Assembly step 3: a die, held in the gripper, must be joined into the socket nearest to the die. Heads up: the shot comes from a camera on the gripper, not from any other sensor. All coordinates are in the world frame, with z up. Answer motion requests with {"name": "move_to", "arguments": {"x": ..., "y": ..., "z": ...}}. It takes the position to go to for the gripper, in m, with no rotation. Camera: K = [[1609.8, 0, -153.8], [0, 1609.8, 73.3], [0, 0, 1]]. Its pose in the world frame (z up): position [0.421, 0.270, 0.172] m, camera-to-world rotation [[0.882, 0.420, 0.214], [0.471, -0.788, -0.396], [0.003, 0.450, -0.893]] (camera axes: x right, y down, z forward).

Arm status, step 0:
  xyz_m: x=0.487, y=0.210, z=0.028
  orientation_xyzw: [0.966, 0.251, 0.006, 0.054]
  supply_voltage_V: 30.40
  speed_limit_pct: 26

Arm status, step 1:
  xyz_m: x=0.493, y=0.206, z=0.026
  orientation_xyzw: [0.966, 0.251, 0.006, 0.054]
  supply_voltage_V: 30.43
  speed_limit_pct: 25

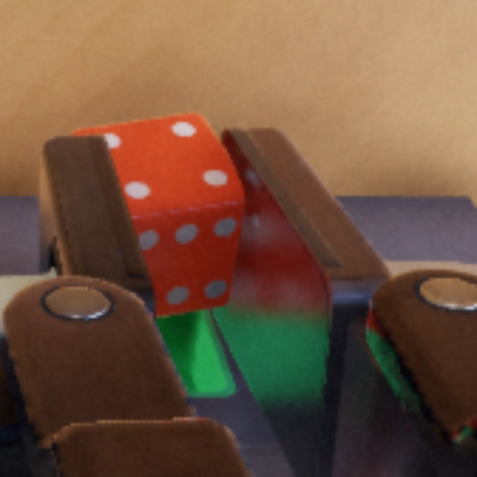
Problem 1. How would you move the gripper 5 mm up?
{"name": "move_to", "arguments": {"x": 0.493, "y": 0.206, "z": 0.031}}
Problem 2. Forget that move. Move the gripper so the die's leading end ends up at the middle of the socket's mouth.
{"name": "move_to", "arguments": {"x": 0.496, "y": 0.199, "z": 0.029}}
